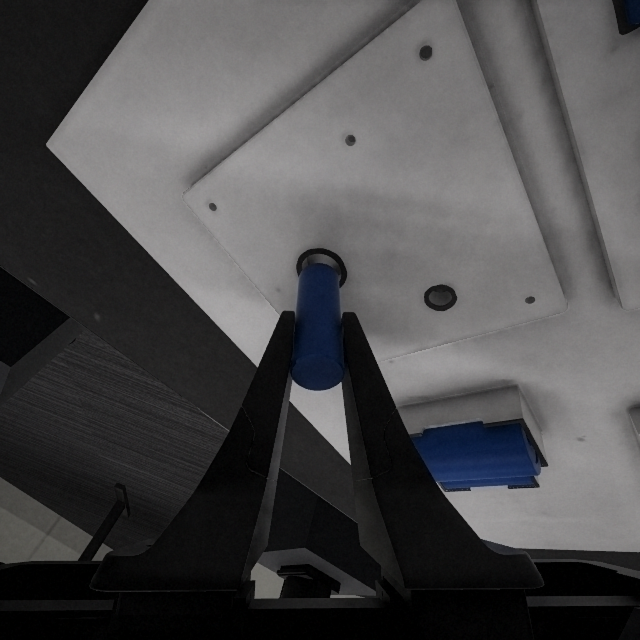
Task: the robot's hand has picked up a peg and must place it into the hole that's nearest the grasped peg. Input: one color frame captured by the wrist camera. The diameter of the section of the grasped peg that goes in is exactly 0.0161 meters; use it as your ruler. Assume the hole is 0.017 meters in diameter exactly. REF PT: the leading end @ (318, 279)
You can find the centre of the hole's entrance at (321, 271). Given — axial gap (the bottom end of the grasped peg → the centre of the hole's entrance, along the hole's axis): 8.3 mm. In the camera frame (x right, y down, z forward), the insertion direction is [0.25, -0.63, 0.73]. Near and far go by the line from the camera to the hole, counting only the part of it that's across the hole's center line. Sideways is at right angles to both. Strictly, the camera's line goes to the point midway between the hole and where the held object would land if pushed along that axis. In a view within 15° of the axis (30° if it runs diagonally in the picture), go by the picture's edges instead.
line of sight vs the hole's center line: 36.1°
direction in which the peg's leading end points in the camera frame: [0.00, -0.64, 0.77]
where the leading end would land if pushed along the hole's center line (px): (323, 268)
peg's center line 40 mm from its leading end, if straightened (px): (286, 349)
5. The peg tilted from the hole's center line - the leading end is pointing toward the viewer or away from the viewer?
away
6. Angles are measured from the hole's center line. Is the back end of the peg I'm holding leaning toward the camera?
Yes.
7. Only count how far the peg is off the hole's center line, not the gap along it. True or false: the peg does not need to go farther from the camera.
False
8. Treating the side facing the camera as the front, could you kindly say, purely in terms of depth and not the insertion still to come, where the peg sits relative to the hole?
In front of it
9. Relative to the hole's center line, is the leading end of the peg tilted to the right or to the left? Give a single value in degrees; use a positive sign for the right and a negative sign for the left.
-13.2
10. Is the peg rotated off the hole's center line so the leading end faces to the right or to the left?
left
